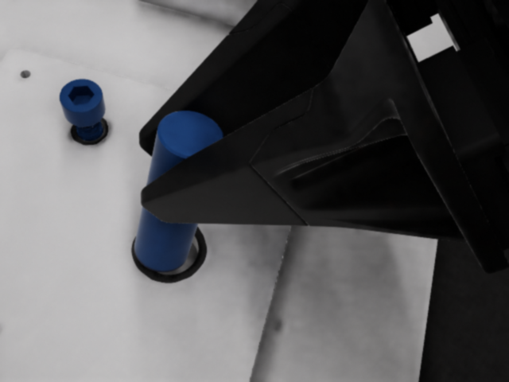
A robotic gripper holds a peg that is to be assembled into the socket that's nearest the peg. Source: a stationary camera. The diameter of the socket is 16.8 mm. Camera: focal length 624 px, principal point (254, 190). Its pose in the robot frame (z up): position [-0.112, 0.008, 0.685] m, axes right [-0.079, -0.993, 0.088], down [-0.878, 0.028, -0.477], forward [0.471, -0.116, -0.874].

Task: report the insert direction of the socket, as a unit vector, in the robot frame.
[0.00, 0.00, -1.00]

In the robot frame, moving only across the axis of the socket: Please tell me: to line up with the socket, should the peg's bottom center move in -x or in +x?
+x

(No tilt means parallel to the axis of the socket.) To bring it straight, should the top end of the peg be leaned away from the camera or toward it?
Lean it 10 degrees toward the camera.

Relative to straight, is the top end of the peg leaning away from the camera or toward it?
It leans 10 degrees away from the camera.

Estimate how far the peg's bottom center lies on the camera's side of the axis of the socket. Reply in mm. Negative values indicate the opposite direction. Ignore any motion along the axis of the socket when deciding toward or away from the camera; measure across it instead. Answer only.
1.5

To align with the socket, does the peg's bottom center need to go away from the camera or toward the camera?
Away

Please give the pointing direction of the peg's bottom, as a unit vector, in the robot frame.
[-0.18, 0.18, -0.97]

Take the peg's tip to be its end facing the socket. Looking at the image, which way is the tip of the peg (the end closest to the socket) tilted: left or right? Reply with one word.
left

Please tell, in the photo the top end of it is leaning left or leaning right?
right

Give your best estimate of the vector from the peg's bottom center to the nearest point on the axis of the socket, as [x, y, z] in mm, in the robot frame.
[1.7, -2.5, 0.0]

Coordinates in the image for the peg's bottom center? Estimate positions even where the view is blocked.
(161, 250)

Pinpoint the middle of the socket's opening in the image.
(170, 248)

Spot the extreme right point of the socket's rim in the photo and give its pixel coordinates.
(198, 245)

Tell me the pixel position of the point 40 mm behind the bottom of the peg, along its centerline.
(184, 159)

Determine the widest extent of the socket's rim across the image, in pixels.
57 px

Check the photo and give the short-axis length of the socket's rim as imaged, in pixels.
52 px

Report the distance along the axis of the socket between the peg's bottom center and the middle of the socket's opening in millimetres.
2.7 mm

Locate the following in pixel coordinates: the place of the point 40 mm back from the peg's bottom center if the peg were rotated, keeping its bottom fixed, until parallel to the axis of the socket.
(154, 183)

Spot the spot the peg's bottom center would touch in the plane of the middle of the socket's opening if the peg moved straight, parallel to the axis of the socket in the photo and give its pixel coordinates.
(161, 253)
